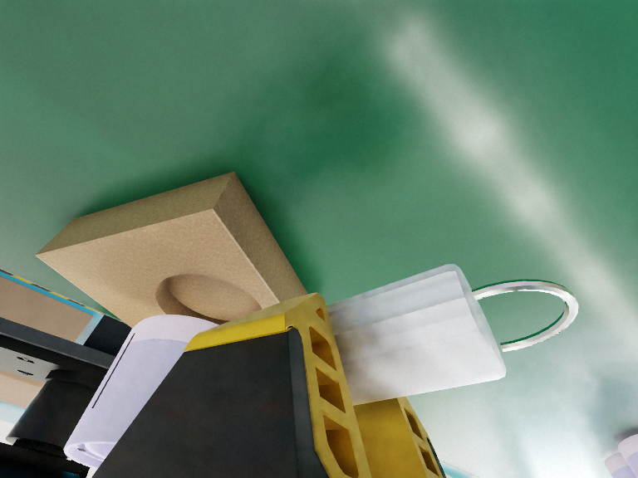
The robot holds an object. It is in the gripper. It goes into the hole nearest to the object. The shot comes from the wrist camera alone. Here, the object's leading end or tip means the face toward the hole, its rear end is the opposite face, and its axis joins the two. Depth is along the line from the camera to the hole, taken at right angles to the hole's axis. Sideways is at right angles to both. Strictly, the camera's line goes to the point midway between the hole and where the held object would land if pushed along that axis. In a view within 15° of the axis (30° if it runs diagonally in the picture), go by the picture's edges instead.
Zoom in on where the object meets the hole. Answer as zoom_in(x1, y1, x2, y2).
zoom_in(90, 190, 310, 410)
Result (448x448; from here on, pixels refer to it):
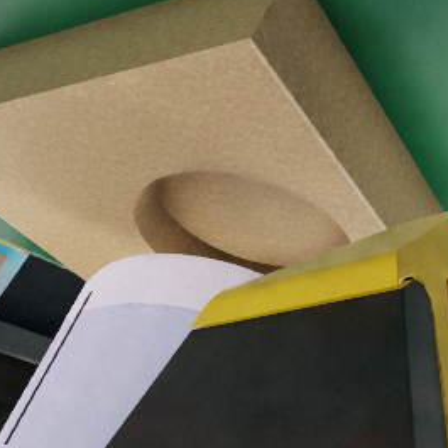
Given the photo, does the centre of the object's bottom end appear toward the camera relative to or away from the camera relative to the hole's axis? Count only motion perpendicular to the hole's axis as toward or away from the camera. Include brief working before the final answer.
Leading end at (212, 319), hole at (246, 243)
Gap along the axis ≈ 30.8 mm
Pushed straight in, it lands at (251, 224)
Its miss has a component of 19.4 px toward the camera
Scale that way ≈ 1.74 px/mm
Offset = 19.4 / 1.74 = 11.1 mm
So: toward
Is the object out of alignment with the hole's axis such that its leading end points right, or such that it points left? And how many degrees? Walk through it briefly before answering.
Leading end at (212, 319)
10 mm back along its center line: (198, 355)
If it were straight, that would be at (197, 355)
The difference has a component of 0.9 px right
At about 4.04 px/mm, that's 0.9 / 4.04 = 0.2 mm
Its rear end leans asin(0.2 / 10) = 1° that way, so its leading end points left
So: 1 degree left
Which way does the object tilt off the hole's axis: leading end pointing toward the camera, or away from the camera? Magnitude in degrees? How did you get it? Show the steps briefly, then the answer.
Leading end at (212, 319)
10 mm back along its center line: (198, 355)
If it were straight, that would be at (197, 355)
The difference has a component of 0.5 px toward the camera
At about 1.57 px/mm, that's 0.5 / 1.57 = 0.3 mm
Its rear end leans asin(0.3 / 10) = 2° that way, so its leading end points away from the camera
So: 2 degrees away
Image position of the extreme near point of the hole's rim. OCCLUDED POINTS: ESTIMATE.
(271, 183)
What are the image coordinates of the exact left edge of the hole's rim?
(134, 206)
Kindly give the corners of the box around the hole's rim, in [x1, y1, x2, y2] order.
[133, 171, 355, 301]
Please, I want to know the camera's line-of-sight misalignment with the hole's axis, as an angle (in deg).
60
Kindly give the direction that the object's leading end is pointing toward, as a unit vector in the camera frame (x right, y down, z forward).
[0.06, -0.67, 0.74]
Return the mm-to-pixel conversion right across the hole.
3.3
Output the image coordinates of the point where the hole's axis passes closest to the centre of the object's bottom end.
(207, 336)
